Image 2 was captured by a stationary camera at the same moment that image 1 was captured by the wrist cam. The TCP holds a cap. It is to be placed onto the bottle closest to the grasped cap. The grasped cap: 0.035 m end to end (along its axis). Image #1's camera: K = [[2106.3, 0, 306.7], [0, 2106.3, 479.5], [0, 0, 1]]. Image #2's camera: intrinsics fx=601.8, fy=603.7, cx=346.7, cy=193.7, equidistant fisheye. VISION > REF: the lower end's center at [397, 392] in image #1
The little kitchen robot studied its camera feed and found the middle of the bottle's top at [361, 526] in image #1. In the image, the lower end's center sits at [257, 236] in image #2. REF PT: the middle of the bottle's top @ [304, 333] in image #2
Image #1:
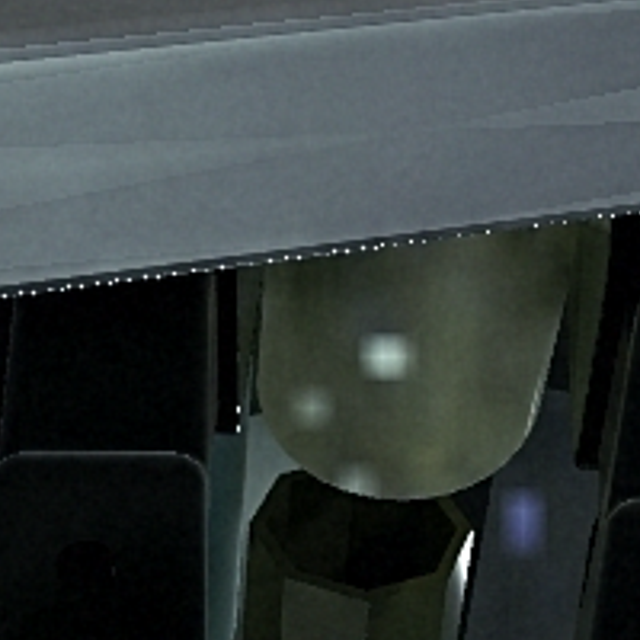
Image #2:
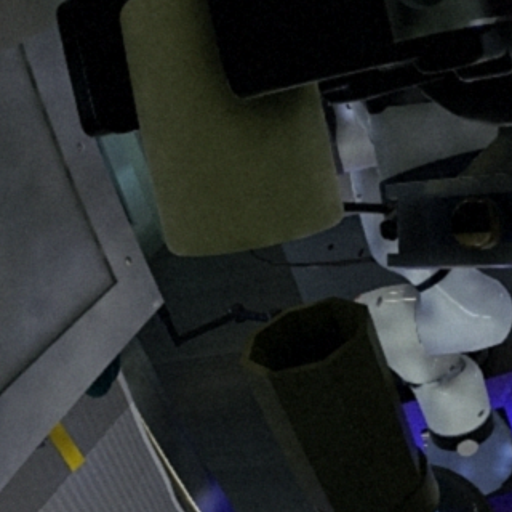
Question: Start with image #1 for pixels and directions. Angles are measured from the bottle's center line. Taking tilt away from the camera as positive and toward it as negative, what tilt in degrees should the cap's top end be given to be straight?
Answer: +14°

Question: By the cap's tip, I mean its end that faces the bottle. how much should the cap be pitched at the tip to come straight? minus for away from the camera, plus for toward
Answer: +14°

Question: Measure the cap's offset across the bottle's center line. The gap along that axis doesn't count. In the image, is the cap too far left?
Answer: No

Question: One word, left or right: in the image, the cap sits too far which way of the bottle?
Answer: right

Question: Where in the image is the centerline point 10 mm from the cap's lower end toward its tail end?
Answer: [407, 317]

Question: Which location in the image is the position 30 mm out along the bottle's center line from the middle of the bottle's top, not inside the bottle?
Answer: [389, 254]

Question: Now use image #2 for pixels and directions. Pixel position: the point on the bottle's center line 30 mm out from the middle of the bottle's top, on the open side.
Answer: [230, 141]

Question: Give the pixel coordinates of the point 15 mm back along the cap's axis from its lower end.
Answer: [237, 130]

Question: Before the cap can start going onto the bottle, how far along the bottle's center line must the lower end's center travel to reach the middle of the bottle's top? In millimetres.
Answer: 16.0 mm

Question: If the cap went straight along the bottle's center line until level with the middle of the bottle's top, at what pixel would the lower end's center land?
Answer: [295, 331]

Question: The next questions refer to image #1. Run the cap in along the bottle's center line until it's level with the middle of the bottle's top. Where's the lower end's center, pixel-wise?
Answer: [382, 530]
